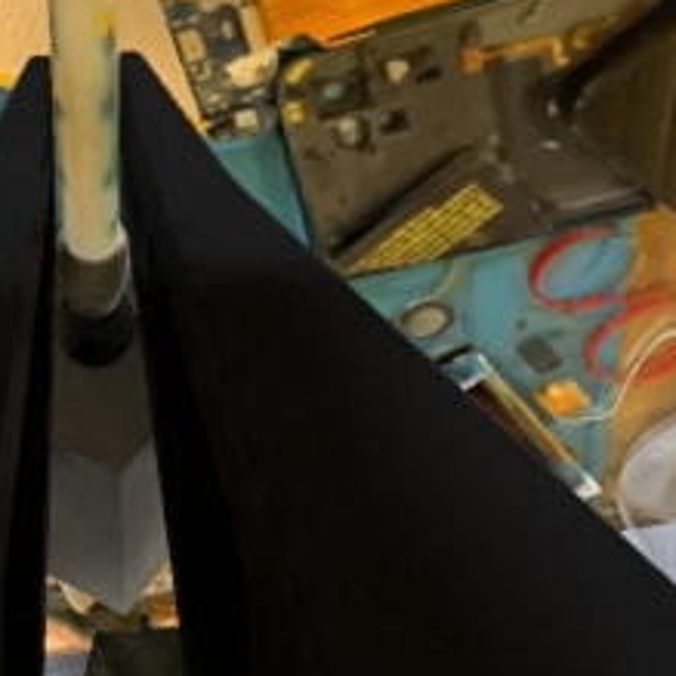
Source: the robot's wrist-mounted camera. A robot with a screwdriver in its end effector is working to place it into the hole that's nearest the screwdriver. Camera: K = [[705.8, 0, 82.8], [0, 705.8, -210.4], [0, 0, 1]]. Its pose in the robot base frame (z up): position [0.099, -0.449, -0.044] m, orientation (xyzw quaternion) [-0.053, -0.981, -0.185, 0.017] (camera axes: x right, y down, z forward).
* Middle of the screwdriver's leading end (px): [93, 286]
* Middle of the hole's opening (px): [94, 321]
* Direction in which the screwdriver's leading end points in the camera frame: [0.03, 0.90, 0.43]
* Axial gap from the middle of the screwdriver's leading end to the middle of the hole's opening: 25.6 mm
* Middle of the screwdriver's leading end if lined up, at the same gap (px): [89, 224]
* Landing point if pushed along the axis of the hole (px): [99, 386]
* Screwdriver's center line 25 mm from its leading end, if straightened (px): [87, 171]
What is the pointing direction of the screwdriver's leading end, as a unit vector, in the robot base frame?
[0.06, 1.00, -0.07]
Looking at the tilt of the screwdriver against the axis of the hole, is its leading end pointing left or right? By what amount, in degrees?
0°
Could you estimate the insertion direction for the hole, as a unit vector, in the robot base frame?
[0.06, 1.00, 0.00]
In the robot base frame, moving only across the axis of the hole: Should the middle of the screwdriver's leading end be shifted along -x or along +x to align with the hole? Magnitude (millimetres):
0.0 mm
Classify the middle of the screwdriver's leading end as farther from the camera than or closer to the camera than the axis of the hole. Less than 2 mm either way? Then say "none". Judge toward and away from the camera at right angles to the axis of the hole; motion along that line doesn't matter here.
Closer
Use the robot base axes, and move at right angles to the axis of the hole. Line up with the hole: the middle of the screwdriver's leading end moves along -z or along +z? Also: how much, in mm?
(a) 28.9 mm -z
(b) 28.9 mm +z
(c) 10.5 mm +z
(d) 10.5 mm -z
d
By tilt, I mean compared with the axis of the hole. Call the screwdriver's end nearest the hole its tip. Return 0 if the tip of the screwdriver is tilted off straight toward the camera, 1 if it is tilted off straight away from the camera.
1
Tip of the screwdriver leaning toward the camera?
No
